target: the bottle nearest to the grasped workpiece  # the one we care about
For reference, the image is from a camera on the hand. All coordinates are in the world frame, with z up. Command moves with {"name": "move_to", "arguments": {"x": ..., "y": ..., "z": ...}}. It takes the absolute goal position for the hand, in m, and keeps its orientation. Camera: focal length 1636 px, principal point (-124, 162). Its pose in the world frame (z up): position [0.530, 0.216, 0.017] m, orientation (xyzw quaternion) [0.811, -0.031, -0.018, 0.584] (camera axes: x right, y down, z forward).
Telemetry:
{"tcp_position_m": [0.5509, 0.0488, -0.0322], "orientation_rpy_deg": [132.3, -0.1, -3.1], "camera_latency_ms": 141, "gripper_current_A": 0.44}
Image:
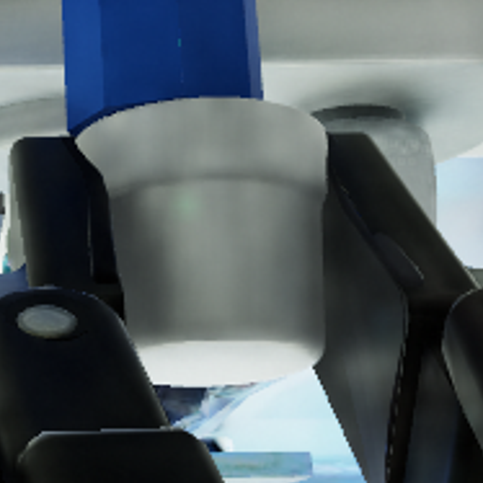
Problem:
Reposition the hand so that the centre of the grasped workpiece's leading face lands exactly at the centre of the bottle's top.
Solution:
{"name": "move_to", "arguments": {"x": 0.5479, "y": 0.0487, "z": -0.0336}}

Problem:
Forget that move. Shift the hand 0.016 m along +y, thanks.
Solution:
{"name": "move_to", "arguments": {"x": 0.5509, "y": 0.0648, "z": -0.0322}}
